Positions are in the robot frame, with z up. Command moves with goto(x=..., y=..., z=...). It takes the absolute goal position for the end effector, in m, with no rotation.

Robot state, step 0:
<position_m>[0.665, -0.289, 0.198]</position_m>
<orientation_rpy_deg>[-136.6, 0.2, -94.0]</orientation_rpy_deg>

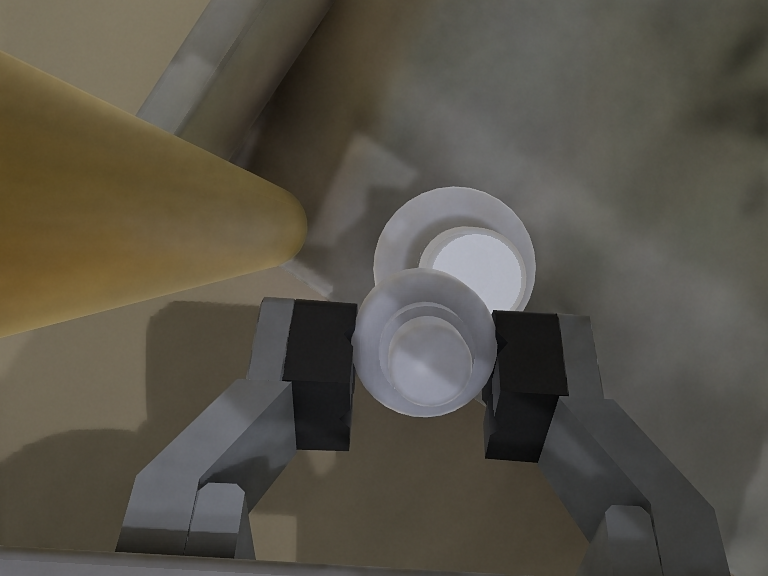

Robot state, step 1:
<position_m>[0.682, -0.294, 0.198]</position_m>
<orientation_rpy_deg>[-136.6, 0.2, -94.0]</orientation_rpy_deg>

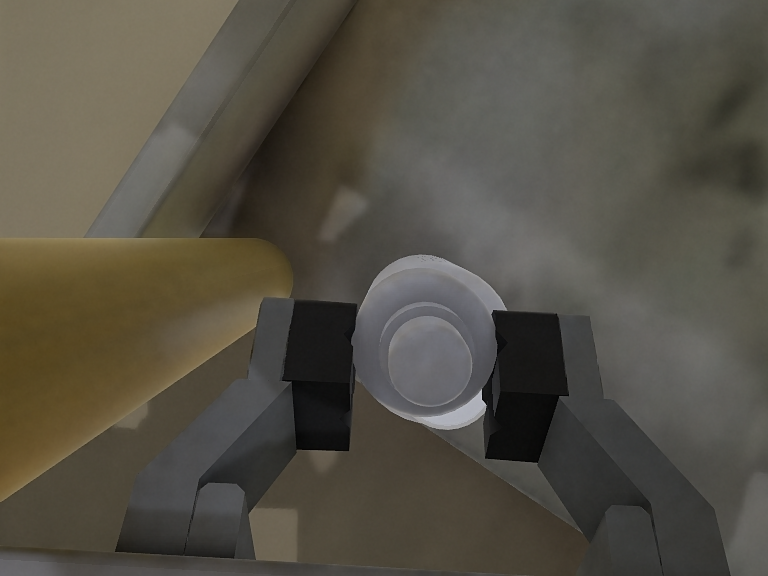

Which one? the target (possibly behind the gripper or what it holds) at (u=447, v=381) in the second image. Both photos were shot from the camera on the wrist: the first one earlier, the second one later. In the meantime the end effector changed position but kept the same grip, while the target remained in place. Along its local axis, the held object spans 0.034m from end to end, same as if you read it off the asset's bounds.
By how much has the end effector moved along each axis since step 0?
[0.017, -0.005, 0.000]
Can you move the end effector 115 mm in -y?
goto(x=0.682, y=-0.409, z=0.198)
